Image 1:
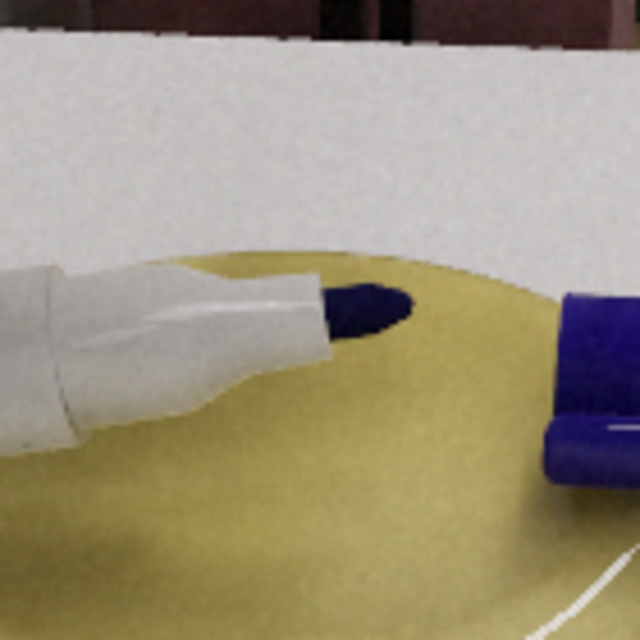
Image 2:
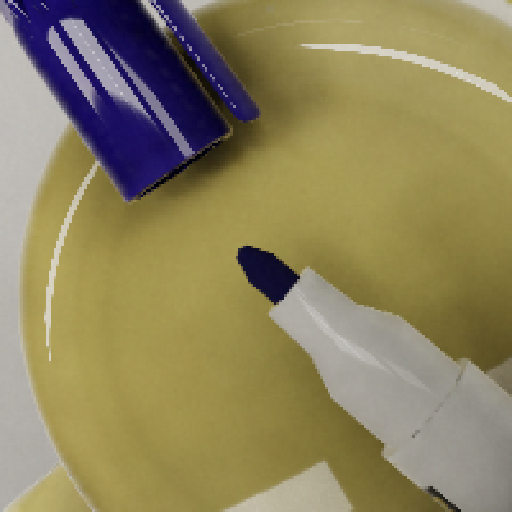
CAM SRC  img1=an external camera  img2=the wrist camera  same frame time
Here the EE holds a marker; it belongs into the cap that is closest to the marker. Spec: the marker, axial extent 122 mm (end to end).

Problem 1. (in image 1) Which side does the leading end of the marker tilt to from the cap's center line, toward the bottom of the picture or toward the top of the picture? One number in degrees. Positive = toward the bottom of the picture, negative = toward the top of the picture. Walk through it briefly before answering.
Leading end at (415, 302)
30 mm back along its center line: (52, 356)
If it were straight, that would be at (63, 283)
The difference has a component of 72.9 px toward the bottom of the picture
At about 12.05 px/mm, that's 72.9 / 12.05 = 6.0 mm
Its back end leans asin(6.0 / 30) = 12° that way, so its leading end points toward the top of the picture
Final answer: -12

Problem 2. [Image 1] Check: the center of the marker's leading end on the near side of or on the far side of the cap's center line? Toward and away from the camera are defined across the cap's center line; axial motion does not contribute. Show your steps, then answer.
Image 1: leading end at (415, 302), cap at (558, 383)
Image 2: leading end at (238, 248), cap at (180, 168)
Let g be the gap along the axis, d the offset away from image 1's camera, and s the offset downward in image 1
s ≈ -6.2 mm
In image 1 it looks 12.2 mm out along the axis: 1.0 g - 0.05 d = 12.2
In image 2 it looks 0.1 mm across the axis (right is positive): -0.65 d + 0.76 s = 0.1
Solving: g = 11.8 mm, d = -7.4 mm
Final answer: Near side

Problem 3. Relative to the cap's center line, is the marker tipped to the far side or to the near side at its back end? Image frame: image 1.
Near side
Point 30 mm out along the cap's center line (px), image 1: (219, 364)
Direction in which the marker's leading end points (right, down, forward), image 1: [0.99, -0.15, 0.06]
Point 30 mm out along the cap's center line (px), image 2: (322, 370)
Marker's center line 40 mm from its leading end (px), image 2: (498, 470)
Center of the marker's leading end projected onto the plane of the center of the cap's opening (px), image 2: (179, 164)
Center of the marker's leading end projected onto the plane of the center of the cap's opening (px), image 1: (558, 309)

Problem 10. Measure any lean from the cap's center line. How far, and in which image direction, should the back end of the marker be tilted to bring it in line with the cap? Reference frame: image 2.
15° to the left
